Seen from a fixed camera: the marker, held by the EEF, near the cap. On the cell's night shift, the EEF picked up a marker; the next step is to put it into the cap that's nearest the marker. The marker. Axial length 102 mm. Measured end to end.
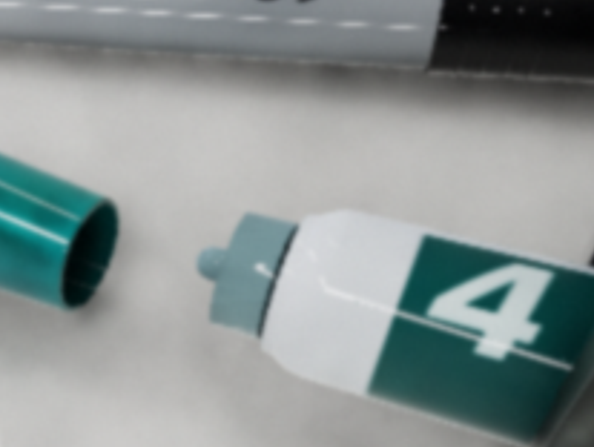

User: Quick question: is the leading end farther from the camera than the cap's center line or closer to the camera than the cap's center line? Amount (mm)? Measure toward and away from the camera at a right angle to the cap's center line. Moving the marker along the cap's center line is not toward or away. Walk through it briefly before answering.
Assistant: Leading end at [196, 259], cap at [90, 256]
Gap along the axis ≈ 14.0 mm
Pushed straight in, it lands at [83, 220]
Its miss has a component of 19.4 px closer to the camera
Scale that way ≈ 3.27 px/mm
Offset = 19.4 / 3.27 = 5.9 mm
Answer: Closer, 5.9 mm
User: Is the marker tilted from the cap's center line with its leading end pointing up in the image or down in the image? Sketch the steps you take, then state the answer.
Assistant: Leading end at [196, 259]
30 mm back along its center line: [509, 345]
If it were straight, that would be at [503, 364]
The difference has a component of 20.6 px up in the image
At about 11.03 px/mm, that's 20.6 / 11.03 = 1.9 mm
Its rear end leans asin(1.9 / 30) = 4° that way, so its leading end points down in the image
Answer: Down
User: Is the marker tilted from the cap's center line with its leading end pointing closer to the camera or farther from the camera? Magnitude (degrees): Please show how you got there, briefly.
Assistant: If it were straight, the marker would be seen about 74° from end-on
It's seen about 79° from end-on
Its rear end leans 79 - 74 = 5° farther from the camera, so its leading end points closer to the camera
Answer: Closer, 5 deg
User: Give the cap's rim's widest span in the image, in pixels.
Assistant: 110 px
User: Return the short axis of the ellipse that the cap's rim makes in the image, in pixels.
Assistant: 41 px
